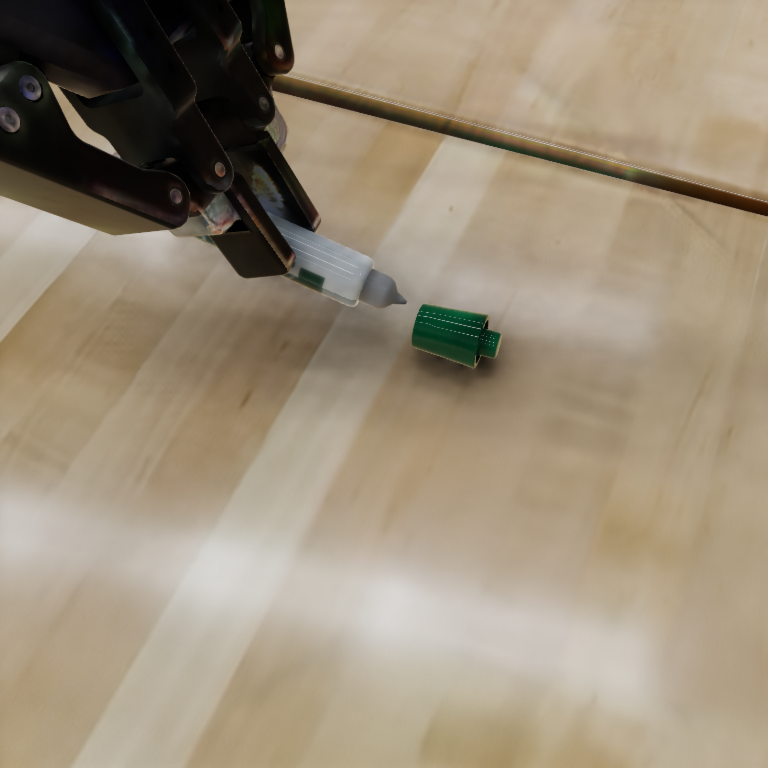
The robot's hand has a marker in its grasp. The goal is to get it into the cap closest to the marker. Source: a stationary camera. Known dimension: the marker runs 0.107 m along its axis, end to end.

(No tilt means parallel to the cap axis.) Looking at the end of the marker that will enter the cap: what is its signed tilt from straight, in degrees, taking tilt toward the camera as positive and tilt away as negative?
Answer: -11.1°

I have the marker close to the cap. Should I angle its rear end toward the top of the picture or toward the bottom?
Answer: Bottom

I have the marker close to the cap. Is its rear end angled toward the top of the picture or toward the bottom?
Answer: Top

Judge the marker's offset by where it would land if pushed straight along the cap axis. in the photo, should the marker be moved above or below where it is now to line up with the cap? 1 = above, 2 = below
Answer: 2
